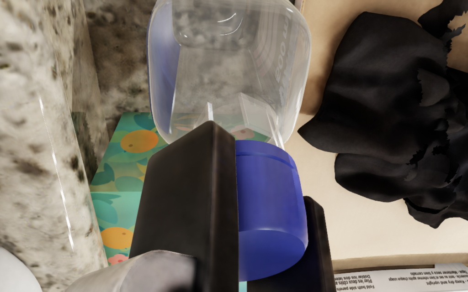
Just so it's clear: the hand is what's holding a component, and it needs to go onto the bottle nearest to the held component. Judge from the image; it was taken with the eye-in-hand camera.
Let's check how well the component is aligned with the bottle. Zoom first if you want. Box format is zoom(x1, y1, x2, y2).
zoom(110, 80, 320, 290)
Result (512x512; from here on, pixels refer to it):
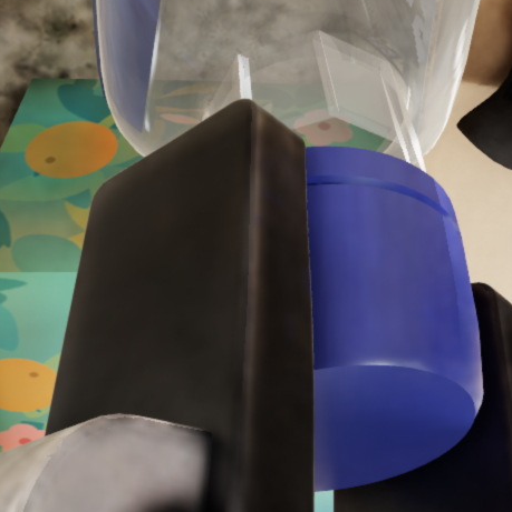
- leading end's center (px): (305, 242)
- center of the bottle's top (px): (320, 204)
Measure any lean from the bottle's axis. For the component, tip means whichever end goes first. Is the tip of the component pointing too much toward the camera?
Yes
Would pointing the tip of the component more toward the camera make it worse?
Yes
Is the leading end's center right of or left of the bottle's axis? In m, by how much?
0.0022 m left
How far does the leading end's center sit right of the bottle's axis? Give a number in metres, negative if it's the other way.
-0.0022
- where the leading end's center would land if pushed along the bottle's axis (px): (300, 210)
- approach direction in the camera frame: [-0.10, -0.58, 0.81]
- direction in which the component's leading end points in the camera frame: [-0.12, -0.73, 0.68]
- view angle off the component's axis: 53 deg
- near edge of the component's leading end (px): (286, 139)
